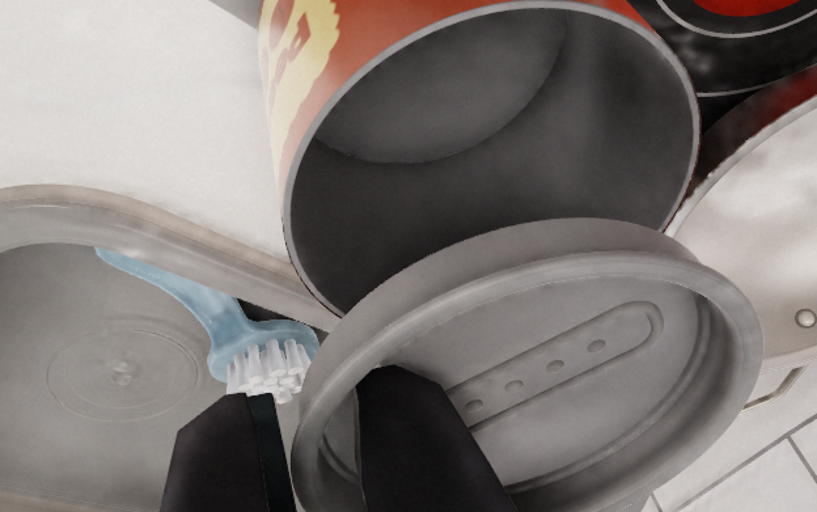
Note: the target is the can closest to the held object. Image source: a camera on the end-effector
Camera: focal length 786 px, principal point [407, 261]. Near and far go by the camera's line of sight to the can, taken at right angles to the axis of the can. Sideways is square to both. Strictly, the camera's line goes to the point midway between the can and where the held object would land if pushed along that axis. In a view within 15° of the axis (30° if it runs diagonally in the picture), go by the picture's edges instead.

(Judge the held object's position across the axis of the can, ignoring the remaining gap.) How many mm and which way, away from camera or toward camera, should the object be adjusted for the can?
12.3 mm toward the camera.
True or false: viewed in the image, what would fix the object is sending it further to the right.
True
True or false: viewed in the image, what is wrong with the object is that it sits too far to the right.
False
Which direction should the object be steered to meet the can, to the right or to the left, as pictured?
It should be steered to the right.
